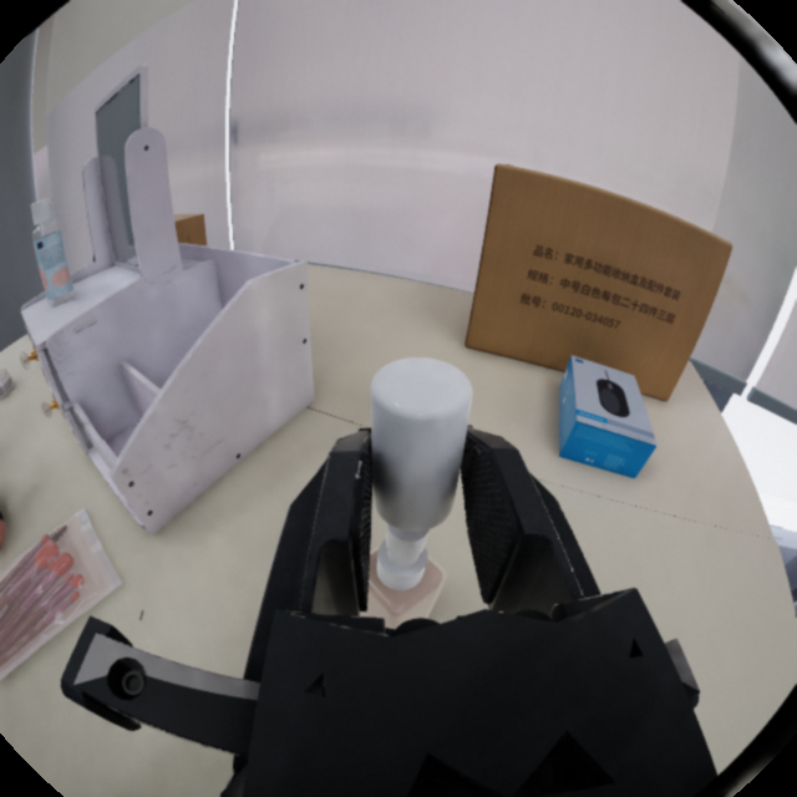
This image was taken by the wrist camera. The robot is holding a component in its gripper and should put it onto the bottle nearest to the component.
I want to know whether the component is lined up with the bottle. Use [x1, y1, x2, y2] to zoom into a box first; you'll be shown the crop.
[350, 370, 600, 620]
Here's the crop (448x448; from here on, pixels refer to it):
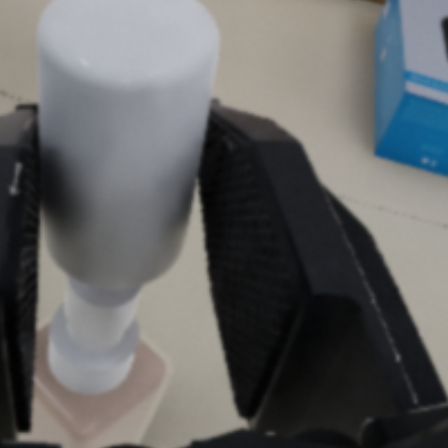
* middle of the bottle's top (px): [106, 273]
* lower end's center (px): [114, 230]
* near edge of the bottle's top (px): [99, 305]
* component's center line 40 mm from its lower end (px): [128, 34]
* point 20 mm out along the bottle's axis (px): [117, 208]
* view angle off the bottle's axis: 33.3°
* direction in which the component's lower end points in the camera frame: [-0.02, 0.80, 0.59]
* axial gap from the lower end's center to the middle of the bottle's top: 16.4 mm
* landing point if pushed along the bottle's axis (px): [104, 282]
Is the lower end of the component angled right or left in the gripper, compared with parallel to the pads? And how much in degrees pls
right, 1.1°
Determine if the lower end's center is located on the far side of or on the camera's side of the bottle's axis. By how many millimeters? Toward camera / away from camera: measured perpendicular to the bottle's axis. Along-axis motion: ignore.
camera's side, 2.1 mm
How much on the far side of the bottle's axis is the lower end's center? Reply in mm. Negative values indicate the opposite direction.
-2.1
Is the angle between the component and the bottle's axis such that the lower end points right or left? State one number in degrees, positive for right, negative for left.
3.6
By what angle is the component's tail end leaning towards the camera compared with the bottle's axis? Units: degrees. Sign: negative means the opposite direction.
-0.3
